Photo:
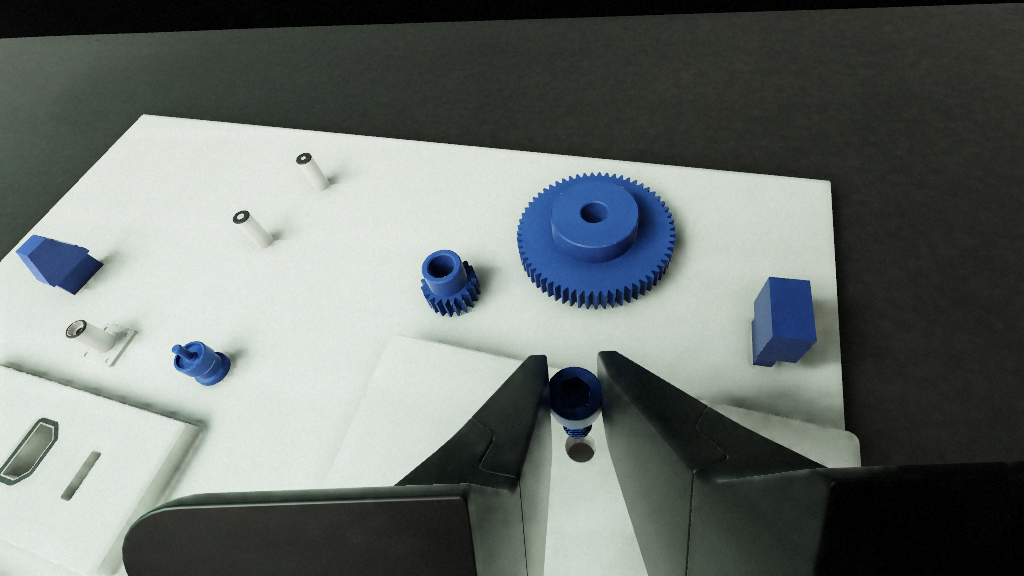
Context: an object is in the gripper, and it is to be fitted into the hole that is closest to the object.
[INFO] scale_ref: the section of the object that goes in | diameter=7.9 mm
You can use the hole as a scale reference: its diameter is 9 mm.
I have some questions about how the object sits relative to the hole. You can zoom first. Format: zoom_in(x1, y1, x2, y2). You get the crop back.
zoom_in(530, 370, 650, 490)
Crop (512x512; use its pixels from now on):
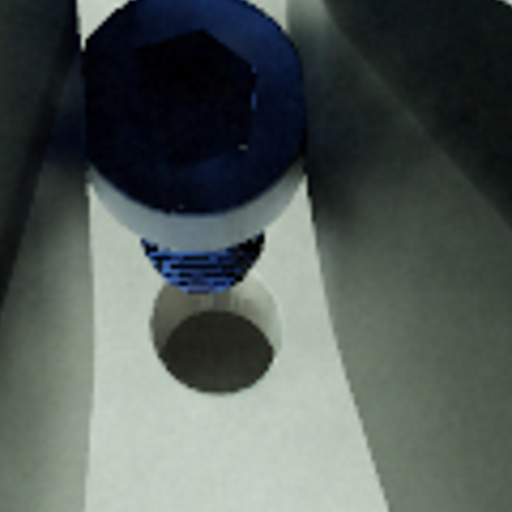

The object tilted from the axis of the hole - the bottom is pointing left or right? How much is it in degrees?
0°

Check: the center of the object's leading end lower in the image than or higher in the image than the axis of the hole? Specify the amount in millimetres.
1.7 mm higher

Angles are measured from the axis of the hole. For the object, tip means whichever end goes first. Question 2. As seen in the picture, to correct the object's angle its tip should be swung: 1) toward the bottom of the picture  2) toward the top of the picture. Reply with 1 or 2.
1

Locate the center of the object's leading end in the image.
(201, 229)

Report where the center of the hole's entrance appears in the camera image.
(216, 326)

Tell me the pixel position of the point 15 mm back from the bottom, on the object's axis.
(195, 164)

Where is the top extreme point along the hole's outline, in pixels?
(211, 262)

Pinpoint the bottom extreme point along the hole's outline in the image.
(221, 393)

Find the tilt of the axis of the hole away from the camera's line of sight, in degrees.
13

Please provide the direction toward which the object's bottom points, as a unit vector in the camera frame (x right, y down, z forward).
[0.14, 0.49, 0.86]

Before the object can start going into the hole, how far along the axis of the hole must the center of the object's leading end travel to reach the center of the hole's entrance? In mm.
Hard to tell from nearly end-on: about 13 to 30 mm. A side view would help.

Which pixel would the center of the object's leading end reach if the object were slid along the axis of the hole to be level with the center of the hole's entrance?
(206, 302)
